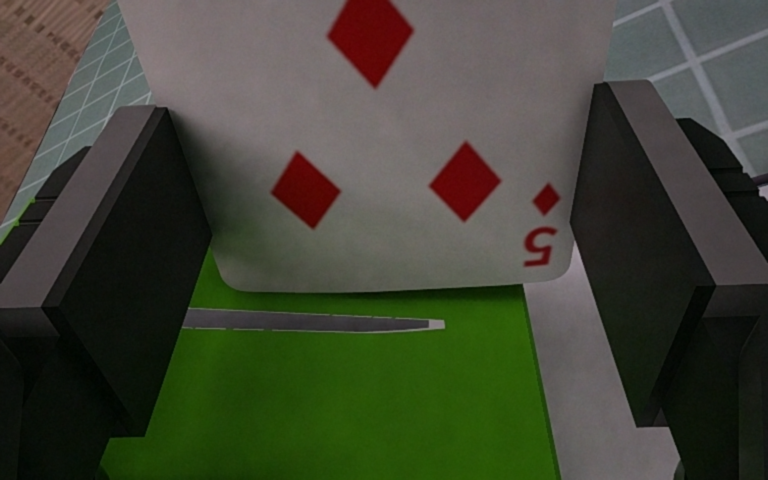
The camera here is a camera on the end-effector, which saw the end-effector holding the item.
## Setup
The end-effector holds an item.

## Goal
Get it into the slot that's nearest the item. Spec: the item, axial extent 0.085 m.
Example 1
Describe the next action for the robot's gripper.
Swing the item's back end 8° right, pivoting on its leading end. Move the item 23.2 mm left and 3.3 mm closer to the camera. Then push it straight in.
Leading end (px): (393, 287)
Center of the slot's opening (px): (247, 320)
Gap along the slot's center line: 3.4 mm
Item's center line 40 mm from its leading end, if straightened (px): (419, 55)
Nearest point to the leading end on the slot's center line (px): (245, 306)
